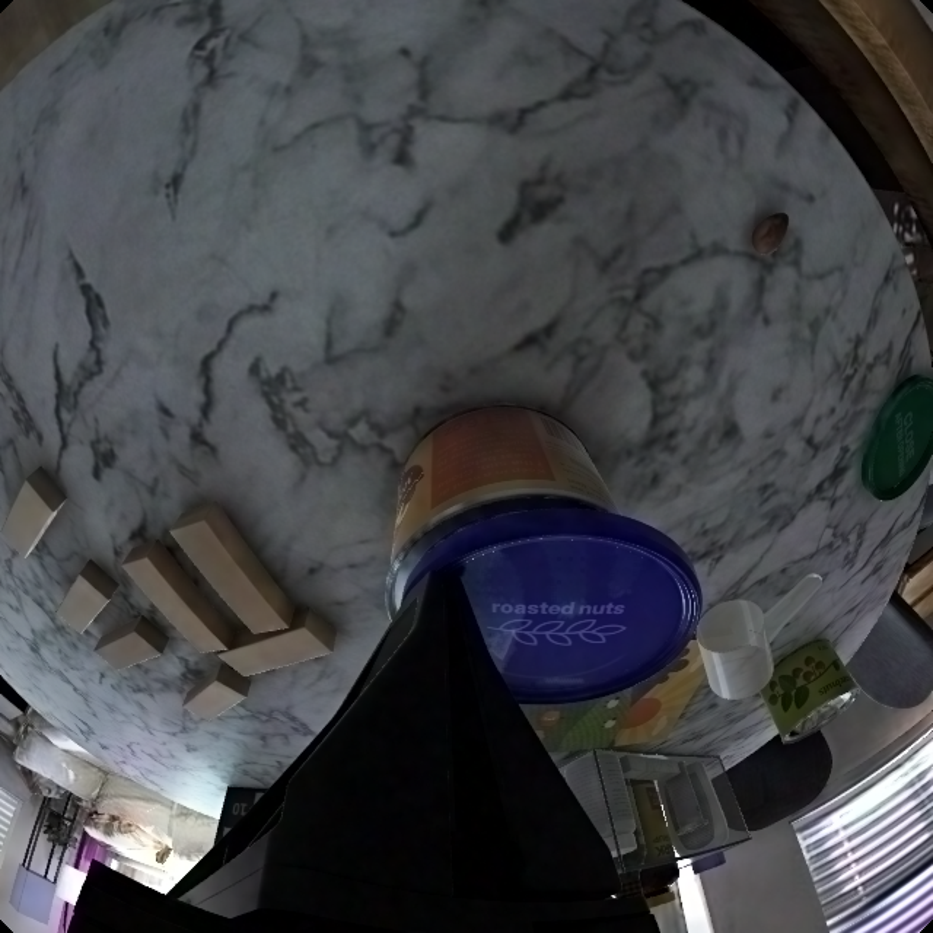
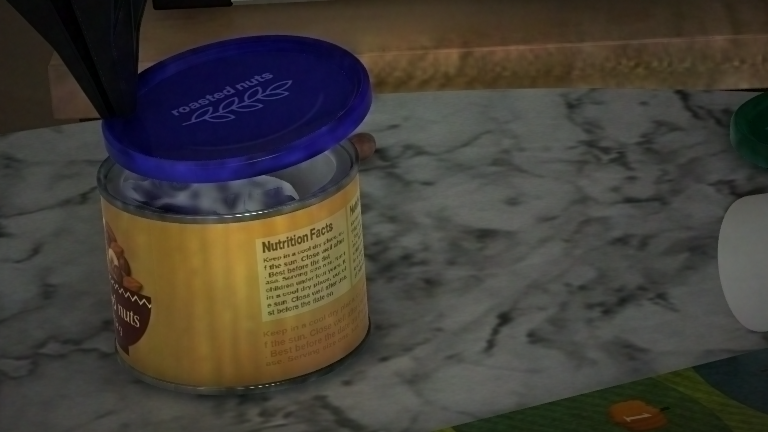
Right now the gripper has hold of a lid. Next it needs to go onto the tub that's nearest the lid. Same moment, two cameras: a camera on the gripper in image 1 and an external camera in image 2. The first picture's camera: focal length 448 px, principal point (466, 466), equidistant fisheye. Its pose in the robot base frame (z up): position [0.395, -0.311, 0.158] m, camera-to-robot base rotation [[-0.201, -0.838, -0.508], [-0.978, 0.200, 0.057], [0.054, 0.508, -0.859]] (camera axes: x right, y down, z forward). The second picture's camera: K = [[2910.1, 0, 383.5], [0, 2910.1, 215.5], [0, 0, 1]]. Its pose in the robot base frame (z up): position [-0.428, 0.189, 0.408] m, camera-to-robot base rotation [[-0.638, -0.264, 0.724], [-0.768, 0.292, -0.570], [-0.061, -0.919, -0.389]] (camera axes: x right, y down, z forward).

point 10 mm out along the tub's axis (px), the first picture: (523, 627)
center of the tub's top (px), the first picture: (519, 603)
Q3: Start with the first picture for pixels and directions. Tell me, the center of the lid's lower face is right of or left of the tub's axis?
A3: right
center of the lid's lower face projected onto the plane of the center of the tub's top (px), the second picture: (241, 153)
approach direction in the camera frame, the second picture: [0.06, 0.92, 0.39]
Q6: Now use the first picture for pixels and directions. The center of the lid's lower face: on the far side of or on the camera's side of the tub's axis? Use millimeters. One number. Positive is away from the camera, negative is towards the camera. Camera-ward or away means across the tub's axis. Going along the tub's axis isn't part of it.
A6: -3.7
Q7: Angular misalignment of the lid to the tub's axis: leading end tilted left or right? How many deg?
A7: 9° right
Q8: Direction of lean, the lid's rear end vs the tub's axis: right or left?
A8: left
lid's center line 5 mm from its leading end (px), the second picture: (235, 102)
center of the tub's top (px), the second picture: (228, 164)
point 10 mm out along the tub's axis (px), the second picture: (225, 135)
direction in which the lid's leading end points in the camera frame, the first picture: [0.08, -0.56, 0.82]
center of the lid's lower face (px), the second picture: (238, 116)
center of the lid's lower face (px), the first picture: (551, 621)
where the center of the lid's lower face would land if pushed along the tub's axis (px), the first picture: (544, 589)
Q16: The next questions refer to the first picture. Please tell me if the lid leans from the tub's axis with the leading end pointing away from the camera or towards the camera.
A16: towards
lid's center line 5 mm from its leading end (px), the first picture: (552, 635)
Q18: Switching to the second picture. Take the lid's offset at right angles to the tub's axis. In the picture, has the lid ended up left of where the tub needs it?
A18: No
